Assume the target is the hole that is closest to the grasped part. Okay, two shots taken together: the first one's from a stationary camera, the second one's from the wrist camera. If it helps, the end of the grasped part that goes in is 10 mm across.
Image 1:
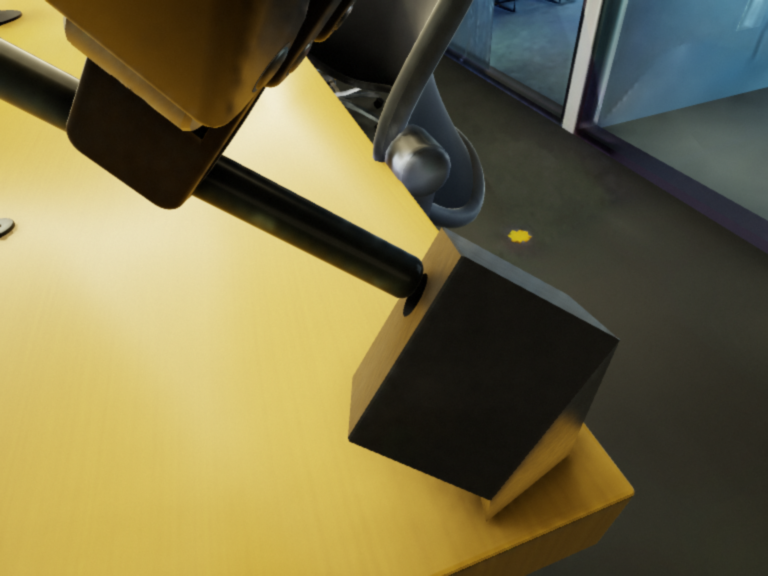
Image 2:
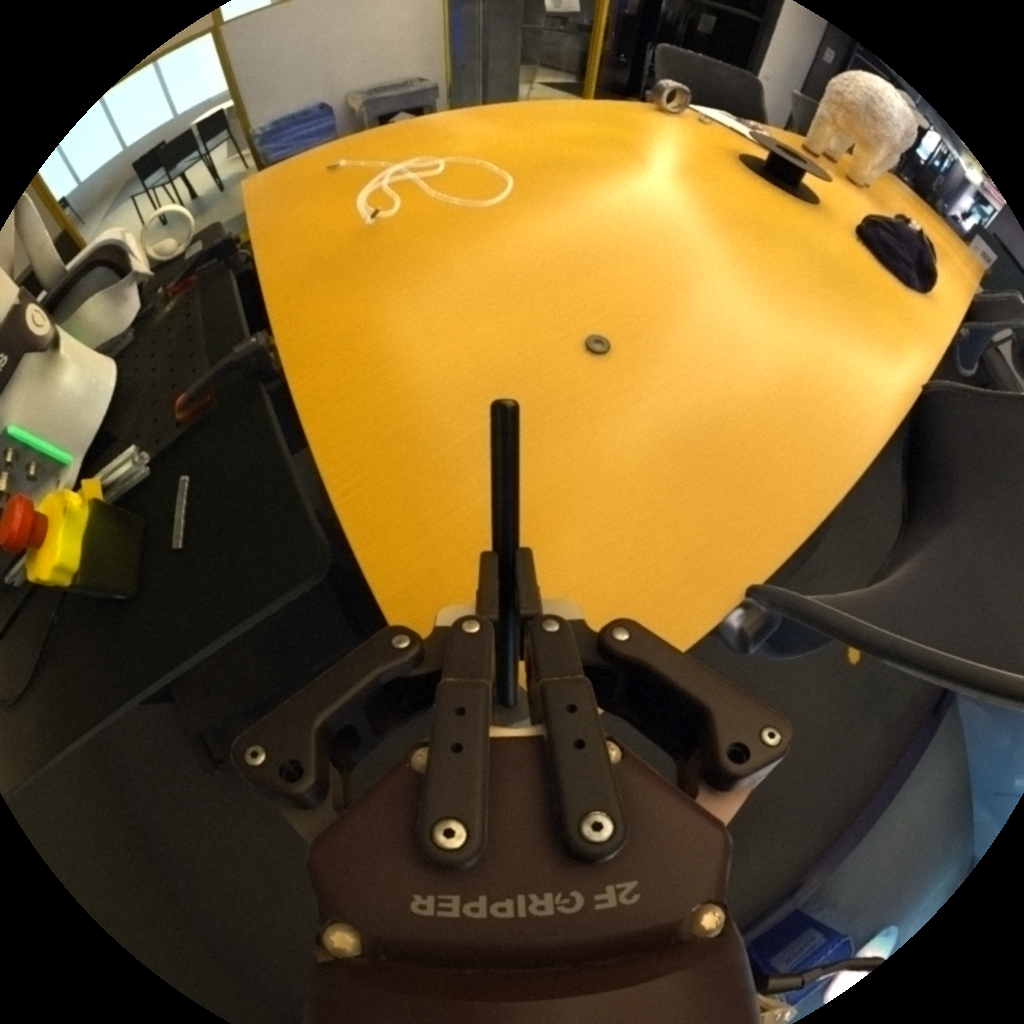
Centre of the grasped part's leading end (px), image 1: (416, 282)
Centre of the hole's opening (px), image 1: (415, 294)
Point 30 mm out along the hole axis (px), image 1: (293, 233)
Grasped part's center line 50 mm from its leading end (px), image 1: (199, 171)
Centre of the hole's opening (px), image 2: (506, 700)
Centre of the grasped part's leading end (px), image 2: (507, 702)
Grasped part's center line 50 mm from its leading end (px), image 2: (506, 600)
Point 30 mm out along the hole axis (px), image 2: (505, 643)
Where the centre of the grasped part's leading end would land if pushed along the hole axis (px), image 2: (507, 704)
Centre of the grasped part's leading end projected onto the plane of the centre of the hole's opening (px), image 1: (422, 285)

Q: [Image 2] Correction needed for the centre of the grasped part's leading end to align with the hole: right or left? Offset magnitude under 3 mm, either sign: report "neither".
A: neither

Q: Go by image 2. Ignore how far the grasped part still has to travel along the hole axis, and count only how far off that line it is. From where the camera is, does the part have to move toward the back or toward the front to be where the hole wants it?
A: back

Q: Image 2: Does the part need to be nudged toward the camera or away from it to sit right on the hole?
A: Away from it

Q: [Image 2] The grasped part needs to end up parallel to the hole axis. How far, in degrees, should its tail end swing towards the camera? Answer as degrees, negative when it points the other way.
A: 0

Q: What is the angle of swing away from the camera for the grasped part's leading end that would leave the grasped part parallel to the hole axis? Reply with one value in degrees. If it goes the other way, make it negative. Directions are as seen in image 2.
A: 0

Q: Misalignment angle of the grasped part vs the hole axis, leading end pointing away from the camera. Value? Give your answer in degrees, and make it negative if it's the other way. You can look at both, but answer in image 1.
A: 0
